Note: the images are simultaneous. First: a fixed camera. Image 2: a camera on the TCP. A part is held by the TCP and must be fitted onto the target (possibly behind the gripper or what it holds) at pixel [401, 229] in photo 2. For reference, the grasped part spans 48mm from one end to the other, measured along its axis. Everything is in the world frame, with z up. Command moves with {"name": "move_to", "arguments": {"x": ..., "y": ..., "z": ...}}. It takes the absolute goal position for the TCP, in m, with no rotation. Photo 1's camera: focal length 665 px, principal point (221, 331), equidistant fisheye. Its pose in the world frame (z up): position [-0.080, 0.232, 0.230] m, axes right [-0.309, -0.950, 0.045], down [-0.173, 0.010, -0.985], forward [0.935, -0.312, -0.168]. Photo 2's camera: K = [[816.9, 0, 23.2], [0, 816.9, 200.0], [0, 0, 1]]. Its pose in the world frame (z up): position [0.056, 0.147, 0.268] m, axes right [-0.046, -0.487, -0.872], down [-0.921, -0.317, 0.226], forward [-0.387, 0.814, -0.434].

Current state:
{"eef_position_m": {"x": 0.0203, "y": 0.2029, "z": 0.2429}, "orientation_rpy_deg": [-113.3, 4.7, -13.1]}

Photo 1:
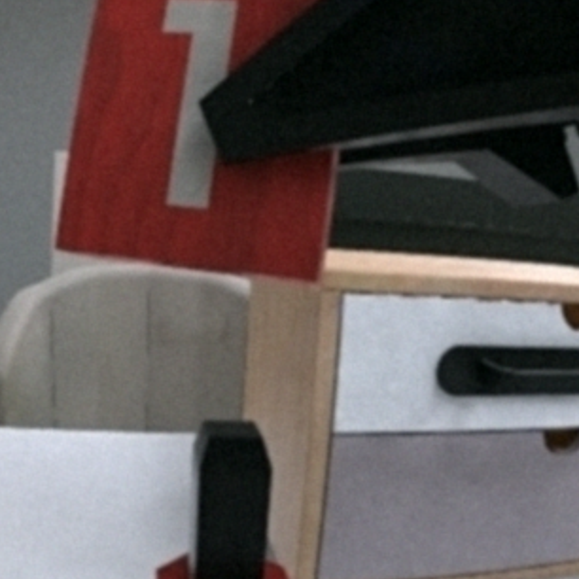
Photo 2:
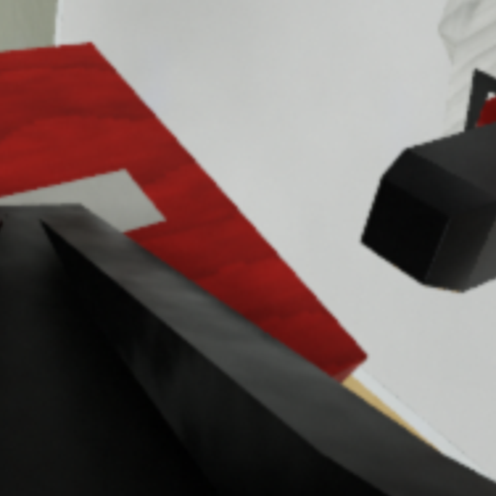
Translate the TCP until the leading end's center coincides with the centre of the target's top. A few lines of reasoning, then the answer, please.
Now at {"x": 0.0203, "y": 0.2029, "z": 0.2429}
Move by {"x": -0.0026, "y": -0.0068, "z": -0.0257}
x: 0.0203 - 0.0026 = 0.0177
y: 0.2029 - 0.0068 = 0.1961
z: 0.2429 - 0.0257 = 0.2172
Answer: {"name": "move_to", "arguments": {"x": 0.0177, "y": 0.1961, "z": 0.2172}}
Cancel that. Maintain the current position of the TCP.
{"name": "move_to", "arguments": {"x": 0.0203, "y": 0.2029, "z": 0.2429}}
